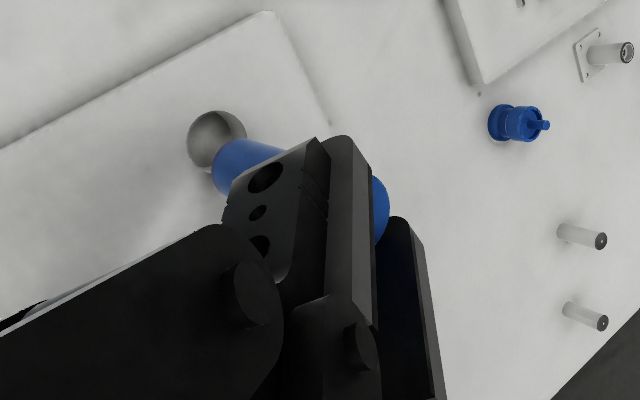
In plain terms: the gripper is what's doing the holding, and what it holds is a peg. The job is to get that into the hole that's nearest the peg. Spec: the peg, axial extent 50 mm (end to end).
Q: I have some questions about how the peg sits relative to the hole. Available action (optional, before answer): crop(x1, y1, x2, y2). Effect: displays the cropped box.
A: crop(120, 50, 310, 240)
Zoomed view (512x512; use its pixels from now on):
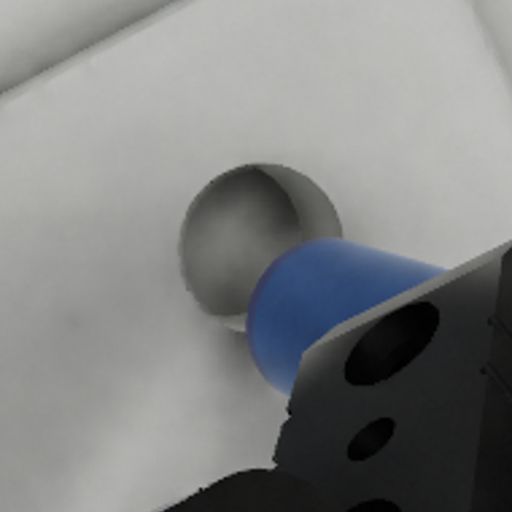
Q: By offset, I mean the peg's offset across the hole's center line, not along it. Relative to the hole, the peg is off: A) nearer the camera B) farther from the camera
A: B
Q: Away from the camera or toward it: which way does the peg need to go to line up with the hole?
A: toward
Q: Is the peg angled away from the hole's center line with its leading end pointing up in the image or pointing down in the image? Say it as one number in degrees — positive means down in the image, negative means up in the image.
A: -1
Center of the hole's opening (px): (263, 249)
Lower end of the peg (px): (323, 320)
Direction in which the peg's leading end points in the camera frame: [-0.54, -0.22, 0.81]
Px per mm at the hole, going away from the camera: 9.8
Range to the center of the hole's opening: 14.4 cm
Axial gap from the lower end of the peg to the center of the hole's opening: 9.8 mm
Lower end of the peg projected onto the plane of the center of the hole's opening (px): (291, 308)
